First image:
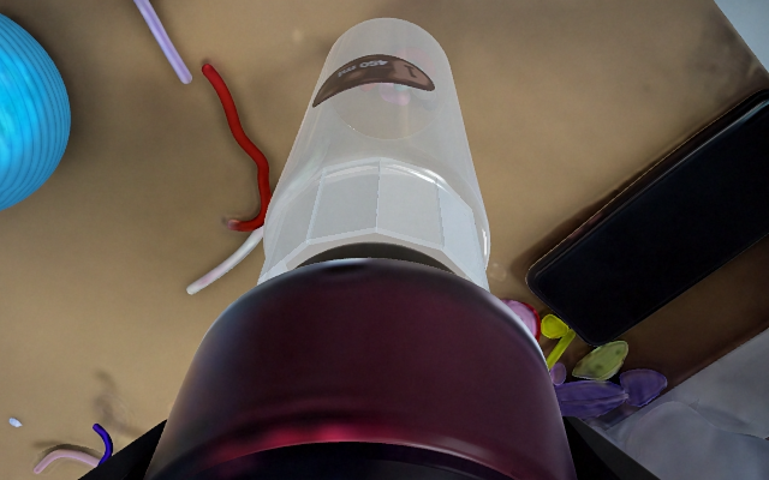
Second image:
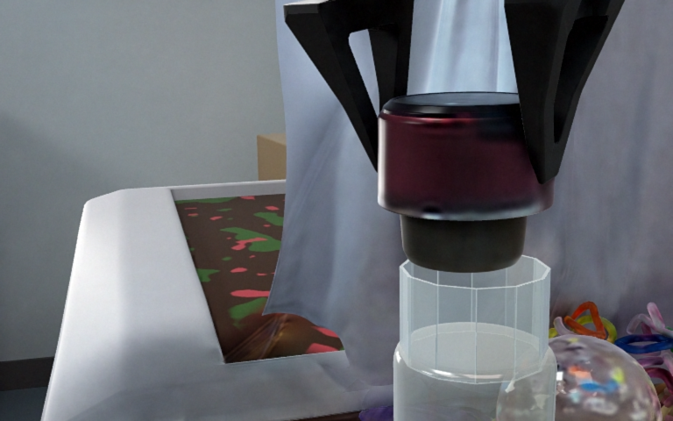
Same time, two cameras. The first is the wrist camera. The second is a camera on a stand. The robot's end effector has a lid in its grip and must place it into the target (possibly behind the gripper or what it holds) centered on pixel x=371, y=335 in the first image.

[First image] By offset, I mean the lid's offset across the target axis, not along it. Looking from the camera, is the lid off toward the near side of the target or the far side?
Near side
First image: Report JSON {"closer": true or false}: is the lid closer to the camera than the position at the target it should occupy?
{"closer": true}
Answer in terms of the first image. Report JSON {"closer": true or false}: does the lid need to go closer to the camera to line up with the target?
{"closer": false}
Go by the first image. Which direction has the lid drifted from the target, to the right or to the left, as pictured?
It has drifted to the right.
